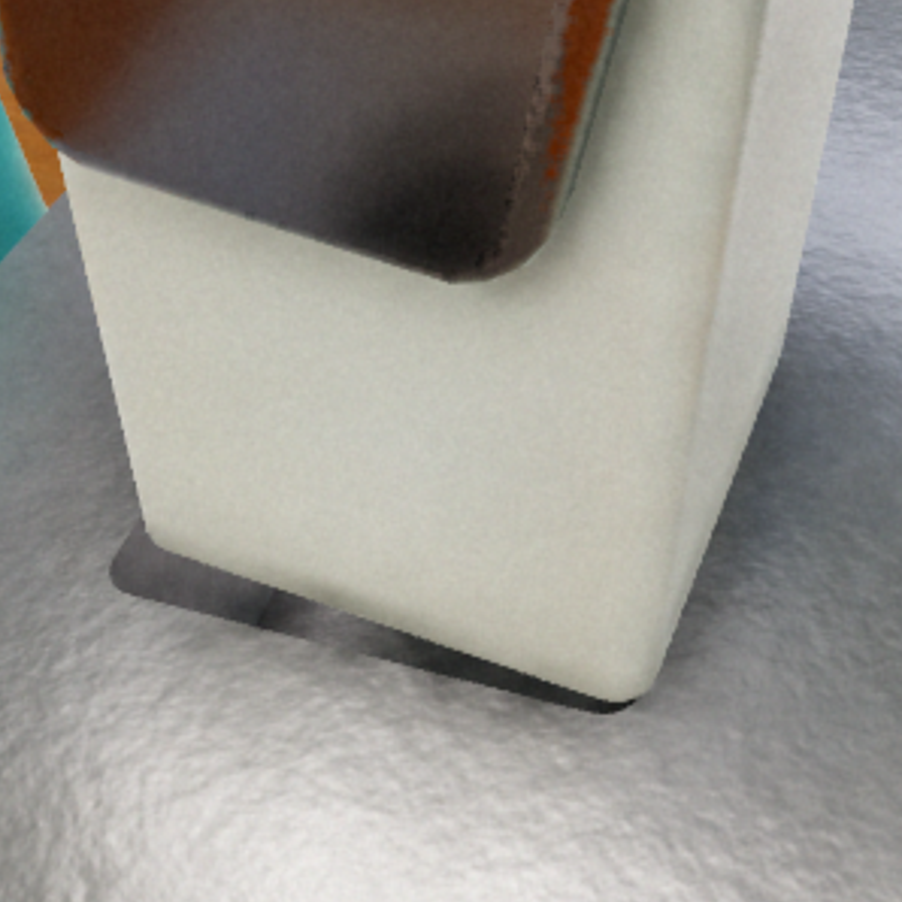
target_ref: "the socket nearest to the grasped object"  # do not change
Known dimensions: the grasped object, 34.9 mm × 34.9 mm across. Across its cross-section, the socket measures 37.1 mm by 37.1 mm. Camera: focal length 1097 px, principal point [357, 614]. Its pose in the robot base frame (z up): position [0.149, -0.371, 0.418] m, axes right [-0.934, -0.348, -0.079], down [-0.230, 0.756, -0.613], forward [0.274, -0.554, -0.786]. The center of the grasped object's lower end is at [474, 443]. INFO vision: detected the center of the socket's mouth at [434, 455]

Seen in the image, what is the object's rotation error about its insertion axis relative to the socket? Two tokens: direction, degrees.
clockwise 6

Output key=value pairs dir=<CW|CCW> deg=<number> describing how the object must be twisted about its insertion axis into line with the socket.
dir=CCW deg=6

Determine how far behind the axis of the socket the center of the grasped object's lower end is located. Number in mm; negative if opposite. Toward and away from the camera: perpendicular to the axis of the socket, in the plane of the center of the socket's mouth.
-1.7

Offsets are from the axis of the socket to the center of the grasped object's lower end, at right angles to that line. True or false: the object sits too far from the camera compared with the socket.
False

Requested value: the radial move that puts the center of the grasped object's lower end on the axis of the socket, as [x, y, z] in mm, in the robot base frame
[3.3, -0.7, 0.0]

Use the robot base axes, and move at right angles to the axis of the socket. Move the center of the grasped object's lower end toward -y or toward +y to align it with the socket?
-y

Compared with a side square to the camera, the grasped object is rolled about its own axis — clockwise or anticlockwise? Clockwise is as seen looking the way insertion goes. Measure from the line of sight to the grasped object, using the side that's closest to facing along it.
Clockwise

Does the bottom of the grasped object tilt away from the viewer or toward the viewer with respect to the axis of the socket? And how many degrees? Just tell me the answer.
Away, 1 degree

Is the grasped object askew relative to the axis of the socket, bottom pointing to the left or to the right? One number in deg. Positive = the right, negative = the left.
0

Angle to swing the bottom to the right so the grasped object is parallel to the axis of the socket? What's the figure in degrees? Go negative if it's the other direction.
0

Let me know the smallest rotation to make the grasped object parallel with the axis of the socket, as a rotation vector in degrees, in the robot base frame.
[1, 0, 0]

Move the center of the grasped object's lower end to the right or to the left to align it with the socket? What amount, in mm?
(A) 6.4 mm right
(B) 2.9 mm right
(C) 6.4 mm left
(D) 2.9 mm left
D

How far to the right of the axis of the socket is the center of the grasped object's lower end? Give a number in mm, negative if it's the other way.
+2.9
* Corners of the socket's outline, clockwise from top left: [298, 272], [732, 341], [633, 724], [95, 586]
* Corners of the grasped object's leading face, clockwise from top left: [360, 251], [784, 347], [640, 722], [137, 548]
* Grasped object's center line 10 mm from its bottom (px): [475, 330]
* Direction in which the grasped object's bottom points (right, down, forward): [0.08, 0.59, 0.80]
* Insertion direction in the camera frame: [0.08, 0.61, 0.79]
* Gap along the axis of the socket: 2.7 mm
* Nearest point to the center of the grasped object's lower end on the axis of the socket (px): [433, 428]
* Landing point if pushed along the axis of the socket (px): [474, 471]
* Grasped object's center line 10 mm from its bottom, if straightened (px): [475, 328]
